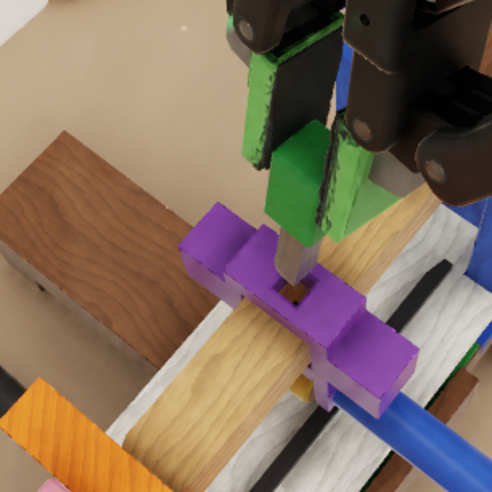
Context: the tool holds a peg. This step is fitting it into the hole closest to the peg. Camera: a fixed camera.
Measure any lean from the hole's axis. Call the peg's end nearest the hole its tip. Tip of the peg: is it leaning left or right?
Left.
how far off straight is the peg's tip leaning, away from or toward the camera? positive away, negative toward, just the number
-10°
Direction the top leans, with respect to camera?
Away from the camera.
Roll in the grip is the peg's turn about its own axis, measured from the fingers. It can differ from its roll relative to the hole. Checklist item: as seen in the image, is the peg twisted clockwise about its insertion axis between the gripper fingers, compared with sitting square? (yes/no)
No
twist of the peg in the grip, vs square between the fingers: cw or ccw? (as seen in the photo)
ccw
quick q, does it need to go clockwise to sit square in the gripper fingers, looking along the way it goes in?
yes
